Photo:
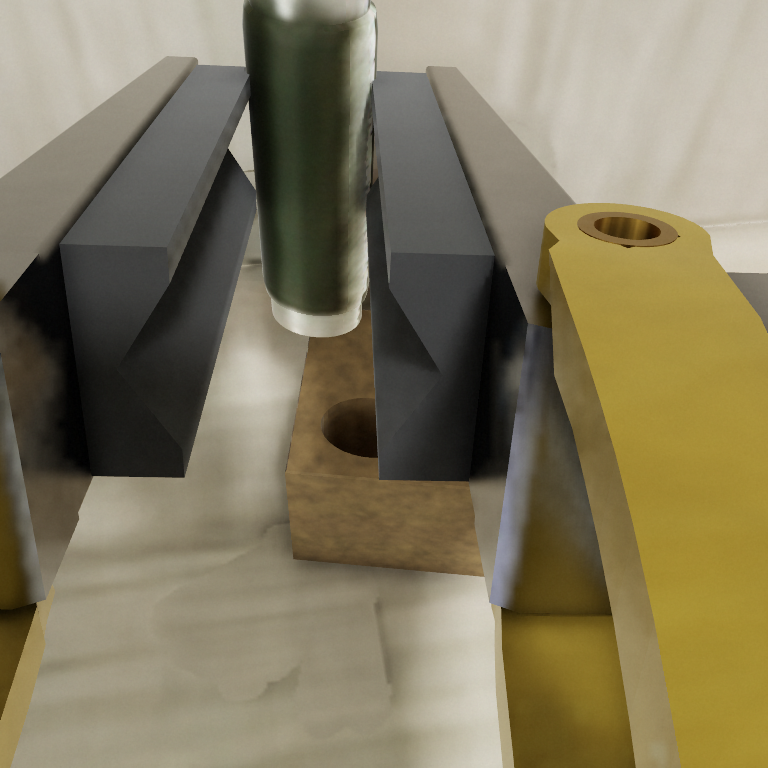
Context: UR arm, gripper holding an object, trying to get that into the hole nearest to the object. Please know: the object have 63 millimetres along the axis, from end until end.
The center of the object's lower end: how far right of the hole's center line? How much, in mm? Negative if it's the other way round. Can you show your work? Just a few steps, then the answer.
Lower end at [317, 312], hole at [368, 427]
Gap along the axis ≈ 25.7 mm
Pushed straight in, it lands at [320, 402]
Its miss has a component of 48.3 px left
Scale that way ≈ 5.26 px/mm
Offset = 48.3 / 5.26 = 9.2 mm
=> -9.2
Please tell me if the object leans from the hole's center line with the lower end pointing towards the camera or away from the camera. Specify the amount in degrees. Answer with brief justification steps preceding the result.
If it were straight, the object would be seen about 42° from end-on
It's seen about 45° from end-on
Its rear end leans 45 - 42 = 3° away from the camera, so its lower end points towards the camera
=> towards, 3°
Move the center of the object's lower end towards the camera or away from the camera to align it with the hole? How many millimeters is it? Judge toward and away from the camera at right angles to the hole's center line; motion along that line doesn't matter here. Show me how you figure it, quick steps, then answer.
Lower end at [317, 312], hole at [368, 427]
Gap along the axis ≈ 25.7 mm
Pushed straight in, it lands at [320, 402]
Its miss has a component of 24.4 px away from the camera
Scale that way ≈ 4.26 px/mm
Offset = 24.4 / 4.26 = 5.7 mm
=> towards, 5.7 mm
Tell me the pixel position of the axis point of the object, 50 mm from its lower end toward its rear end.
[310, 36]
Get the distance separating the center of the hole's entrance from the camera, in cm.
17.1 cm
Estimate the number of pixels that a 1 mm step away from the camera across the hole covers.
4.3
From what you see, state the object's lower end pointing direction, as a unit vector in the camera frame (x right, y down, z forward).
[-0.04, 0.64, 0.76]
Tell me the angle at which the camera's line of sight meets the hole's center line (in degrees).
35°
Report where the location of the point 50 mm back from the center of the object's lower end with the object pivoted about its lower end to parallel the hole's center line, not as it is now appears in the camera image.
[307, 44]
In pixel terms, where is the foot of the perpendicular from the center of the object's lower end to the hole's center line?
[371, 338]
